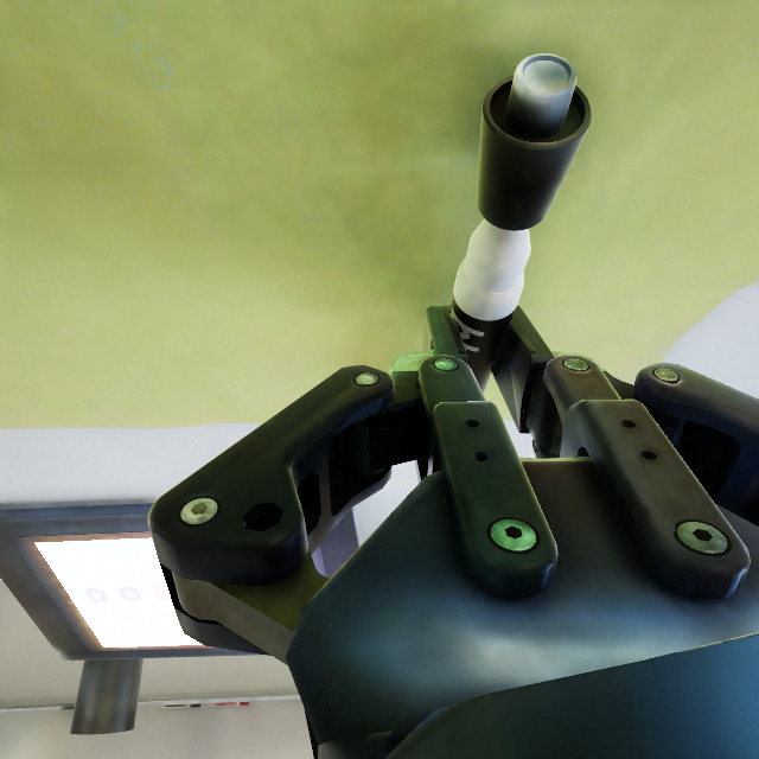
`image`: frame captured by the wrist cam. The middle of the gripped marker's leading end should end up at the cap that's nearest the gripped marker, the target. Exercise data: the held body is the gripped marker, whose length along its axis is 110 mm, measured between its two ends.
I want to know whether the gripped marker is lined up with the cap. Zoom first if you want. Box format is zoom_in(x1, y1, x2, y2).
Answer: zoom_in(400, 140, 600, 340)
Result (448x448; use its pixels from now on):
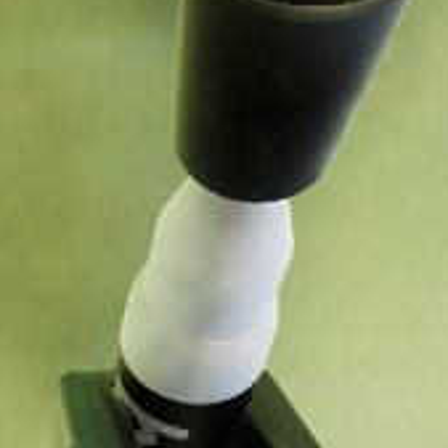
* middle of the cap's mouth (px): (252, 139)
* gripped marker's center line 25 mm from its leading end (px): (198, 324)
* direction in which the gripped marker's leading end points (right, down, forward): [0.01, -0.47, -0.88]
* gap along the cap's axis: 3.7 mm
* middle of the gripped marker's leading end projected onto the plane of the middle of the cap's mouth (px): (251, 140)
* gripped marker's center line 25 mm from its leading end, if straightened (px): (206, 314)
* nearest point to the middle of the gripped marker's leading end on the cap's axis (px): (245, 166)

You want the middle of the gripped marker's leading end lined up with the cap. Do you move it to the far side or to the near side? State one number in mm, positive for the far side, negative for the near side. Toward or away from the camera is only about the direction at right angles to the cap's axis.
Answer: 0.2

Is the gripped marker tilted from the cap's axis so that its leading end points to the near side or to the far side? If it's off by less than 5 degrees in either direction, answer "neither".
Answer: neither

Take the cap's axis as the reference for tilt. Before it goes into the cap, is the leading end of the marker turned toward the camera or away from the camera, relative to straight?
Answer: away

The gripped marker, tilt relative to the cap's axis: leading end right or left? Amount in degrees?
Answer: 1 degree right

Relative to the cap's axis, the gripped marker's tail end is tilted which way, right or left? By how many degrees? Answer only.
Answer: 1 degree left
